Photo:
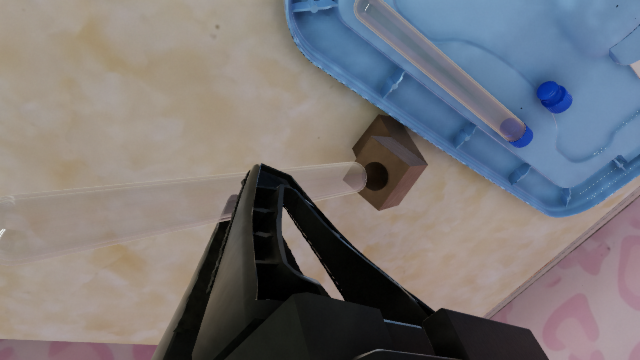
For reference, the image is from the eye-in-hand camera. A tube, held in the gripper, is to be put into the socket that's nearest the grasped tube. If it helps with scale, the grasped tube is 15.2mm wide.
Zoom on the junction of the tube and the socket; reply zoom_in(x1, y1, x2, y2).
zoom_in(240, 110, 410, 280)
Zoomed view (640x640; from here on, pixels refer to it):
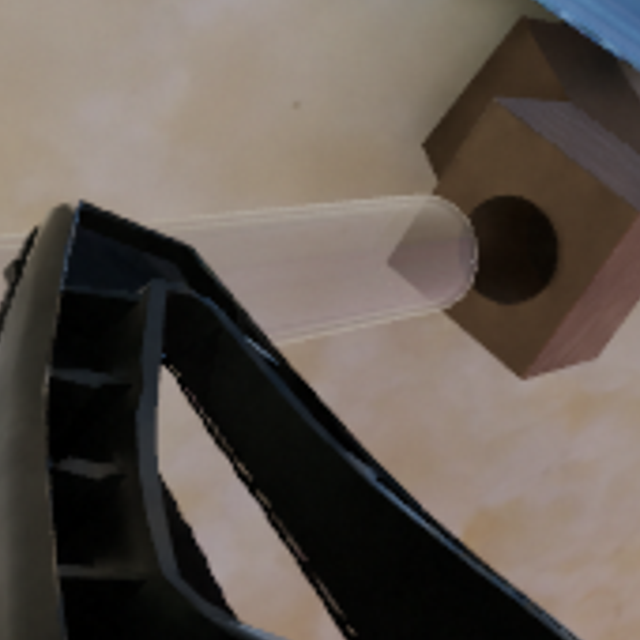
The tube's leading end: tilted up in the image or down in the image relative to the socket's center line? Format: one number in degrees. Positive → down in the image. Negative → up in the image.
-1
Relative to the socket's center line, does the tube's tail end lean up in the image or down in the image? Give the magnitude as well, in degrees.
Down, 1°
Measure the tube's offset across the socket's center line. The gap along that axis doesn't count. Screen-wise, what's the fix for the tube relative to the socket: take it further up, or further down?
Take it further down on the screen.
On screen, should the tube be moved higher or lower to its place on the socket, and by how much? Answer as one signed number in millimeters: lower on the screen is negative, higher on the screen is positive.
-0.9 mm
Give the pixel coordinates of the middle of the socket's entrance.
(507, 249)
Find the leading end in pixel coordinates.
(425, 253)
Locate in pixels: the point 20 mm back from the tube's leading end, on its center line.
(346, 265)
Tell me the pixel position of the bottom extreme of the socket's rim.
(513, 304)
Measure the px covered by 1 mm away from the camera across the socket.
6.3
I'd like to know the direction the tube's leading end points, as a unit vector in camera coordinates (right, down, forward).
[0.53, -0.08, 0.84]
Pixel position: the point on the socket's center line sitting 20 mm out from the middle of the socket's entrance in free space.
(444, 257)
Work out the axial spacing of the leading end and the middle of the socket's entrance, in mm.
28.2 mm
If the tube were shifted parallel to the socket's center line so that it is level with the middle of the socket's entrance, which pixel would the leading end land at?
(516, 242)
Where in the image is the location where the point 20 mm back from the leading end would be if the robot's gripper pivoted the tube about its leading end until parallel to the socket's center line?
(346, 262)
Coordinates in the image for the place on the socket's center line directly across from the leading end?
(415, 261)
